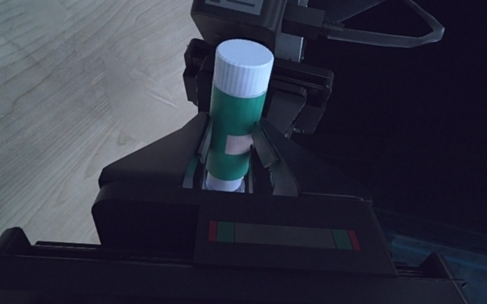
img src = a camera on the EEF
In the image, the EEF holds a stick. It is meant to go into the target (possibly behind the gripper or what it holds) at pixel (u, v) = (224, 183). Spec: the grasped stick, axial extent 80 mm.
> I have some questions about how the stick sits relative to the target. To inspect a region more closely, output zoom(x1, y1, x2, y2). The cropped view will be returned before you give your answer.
zoom(140, 70, 290, 220)
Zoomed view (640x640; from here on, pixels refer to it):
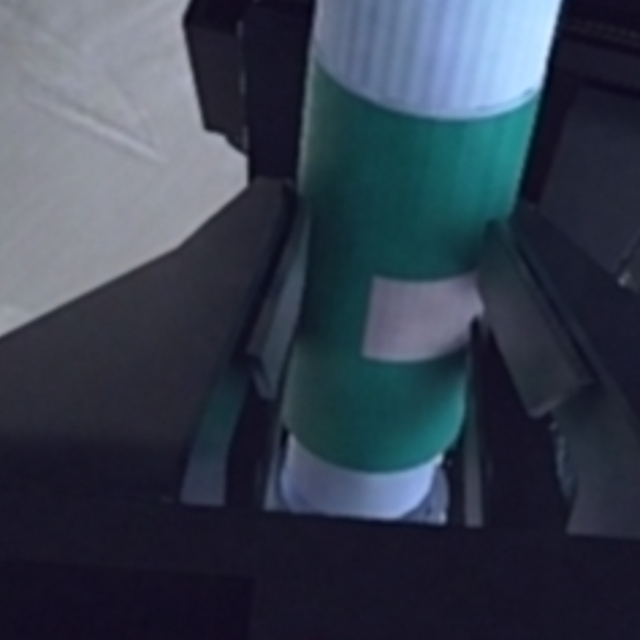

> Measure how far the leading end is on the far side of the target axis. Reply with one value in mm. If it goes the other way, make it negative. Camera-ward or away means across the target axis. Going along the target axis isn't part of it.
1.8

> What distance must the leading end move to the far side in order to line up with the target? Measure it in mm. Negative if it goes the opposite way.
-1.8

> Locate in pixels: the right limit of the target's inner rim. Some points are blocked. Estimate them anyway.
[435, 495]

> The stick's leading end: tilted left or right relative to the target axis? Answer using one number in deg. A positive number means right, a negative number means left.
0

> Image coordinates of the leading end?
[360, 464]

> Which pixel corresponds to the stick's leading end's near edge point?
[351, 521]

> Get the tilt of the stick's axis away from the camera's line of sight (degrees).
40 deg

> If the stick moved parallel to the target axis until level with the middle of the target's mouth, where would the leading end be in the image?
[359, 473]

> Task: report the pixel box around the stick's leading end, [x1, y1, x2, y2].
[288, 411, 431, 522]

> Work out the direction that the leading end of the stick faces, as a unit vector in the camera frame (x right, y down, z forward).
[-0.15, 0.71, 0.69]

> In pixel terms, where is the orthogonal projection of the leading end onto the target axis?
[360, 474]

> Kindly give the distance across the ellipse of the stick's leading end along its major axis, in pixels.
144 px

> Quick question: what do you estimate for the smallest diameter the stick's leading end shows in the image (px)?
109 px

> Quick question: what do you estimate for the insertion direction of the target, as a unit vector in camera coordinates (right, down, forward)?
[-0.15, 0.71, 0.69]
